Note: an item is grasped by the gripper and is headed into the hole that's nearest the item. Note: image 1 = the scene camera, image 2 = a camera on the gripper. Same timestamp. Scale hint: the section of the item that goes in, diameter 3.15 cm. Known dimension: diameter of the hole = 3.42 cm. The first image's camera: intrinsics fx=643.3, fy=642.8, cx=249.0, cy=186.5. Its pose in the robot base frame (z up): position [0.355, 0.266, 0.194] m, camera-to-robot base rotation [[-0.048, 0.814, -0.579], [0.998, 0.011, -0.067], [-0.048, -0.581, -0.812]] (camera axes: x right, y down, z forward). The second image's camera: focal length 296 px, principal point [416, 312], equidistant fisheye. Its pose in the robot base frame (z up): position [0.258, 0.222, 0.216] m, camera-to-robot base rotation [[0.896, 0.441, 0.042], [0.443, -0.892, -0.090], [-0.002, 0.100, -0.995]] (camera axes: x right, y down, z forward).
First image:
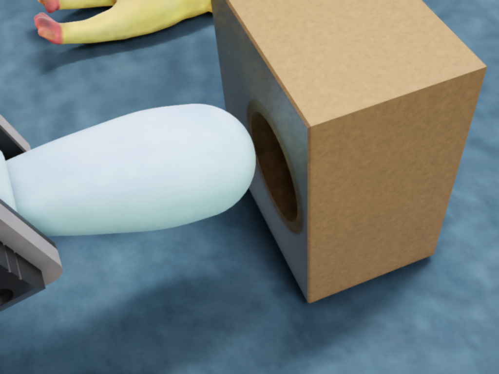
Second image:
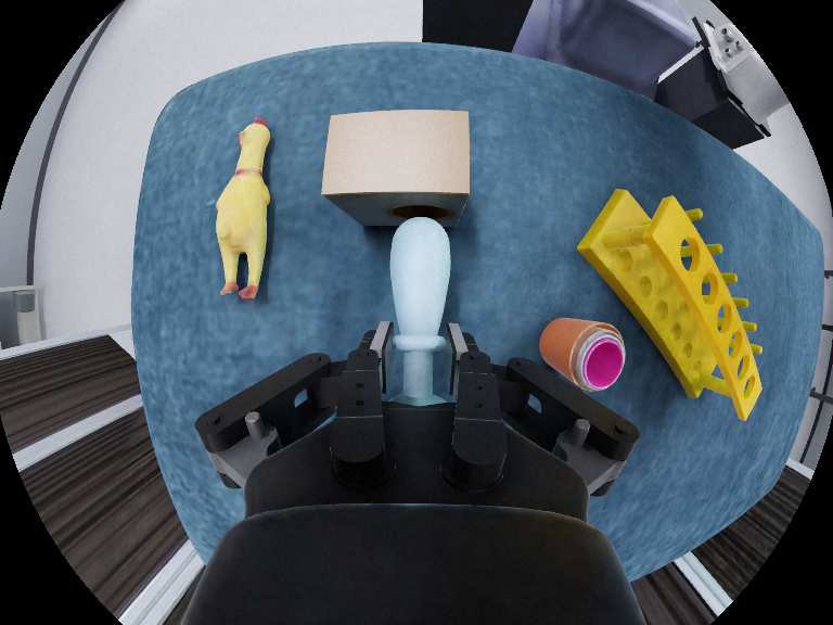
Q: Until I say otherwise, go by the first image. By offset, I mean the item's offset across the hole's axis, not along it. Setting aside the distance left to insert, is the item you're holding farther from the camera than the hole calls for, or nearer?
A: Nearer
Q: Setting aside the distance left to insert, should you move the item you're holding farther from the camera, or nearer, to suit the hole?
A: Farther
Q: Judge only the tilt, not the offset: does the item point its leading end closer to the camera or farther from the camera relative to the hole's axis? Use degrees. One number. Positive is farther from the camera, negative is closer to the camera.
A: 10
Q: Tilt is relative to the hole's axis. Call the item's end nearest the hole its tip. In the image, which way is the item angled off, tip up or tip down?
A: Tip down
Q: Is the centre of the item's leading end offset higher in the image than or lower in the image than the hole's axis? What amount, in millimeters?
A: Higher, 6.8 mm
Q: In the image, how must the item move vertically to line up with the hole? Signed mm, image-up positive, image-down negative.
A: -6.8 mm
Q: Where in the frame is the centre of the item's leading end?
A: [250, 150]
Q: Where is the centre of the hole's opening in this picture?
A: [273, 167]
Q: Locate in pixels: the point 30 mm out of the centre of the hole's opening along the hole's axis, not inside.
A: [176, 201]
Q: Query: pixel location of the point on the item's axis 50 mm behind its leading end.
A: [67, 188]
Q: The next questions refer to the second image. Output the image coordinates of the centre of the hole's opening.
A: [420, 212]
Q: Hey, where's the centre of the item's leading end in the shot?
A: [421, 219]
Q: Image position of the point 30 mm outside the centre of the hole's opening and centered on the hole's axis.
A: [419, 263]
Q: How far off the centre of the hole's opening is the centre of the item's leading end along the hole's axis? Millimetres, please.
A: 6.7 mm
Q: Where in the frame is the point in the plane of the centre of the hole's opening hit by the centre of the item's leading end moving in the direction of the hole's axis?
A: [421, 207]
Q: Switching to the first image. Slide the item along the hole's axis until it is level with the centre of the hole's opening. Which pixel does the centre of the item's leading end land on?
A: [272, 142]
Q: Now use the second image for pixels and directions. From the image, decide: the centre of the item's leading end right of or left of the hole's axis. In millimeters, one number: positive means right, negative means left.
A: 0.3
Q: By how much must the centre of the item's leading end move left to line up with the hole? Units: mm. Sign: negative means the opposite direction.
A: 0.3
